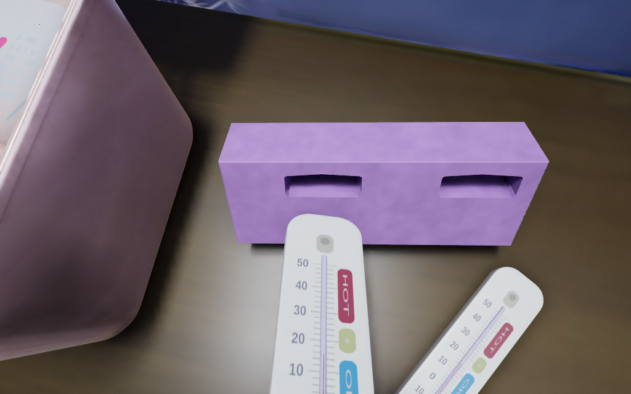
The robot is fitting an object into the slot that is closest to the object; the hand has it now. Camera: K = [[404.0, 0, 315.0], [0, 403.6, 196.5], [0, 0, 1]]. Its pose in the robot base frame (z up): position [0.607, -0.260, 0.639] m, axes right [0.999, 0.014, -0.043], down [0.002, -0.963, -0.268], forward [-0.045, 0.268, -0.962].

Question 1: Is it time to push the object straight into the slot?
No. Twist the object 10.5° counterclockwise, as seen from its rear end. Then slide it straight in.

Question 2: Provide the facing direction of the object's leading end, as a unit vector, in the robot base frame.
[-0.01, 0.85, -0.53]

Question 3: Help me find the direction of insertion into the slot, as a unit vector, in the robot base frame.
[0.00, 0.85, -0.53]

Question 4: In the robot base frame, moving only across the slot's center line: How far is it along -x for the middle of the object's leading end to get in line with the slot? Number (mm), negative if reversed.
0.6

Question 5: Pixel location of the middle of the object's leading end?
(323, 221)

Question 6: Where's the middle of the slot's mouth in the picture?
(323, 186)

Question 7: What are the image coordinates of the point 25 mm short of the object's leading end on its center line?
(322, 268)

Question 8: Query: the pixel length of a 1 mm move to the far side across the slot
1.6

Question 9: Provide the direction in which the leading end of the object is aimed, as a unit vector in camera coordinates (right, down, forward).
[0.02, -0.68, 0.73]

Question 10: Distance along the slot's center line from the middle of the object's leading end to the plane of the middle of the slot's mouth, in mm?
22.5 mm

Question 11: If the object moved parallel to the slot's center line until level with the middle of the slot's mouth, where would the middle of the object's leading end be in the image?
(324, 186)

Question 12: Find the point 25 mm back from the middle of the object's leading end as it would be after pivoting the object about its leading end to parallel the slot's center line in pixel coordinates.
(322, 268)

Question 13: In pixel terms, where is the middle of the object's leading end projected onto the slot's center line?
(322, 220)
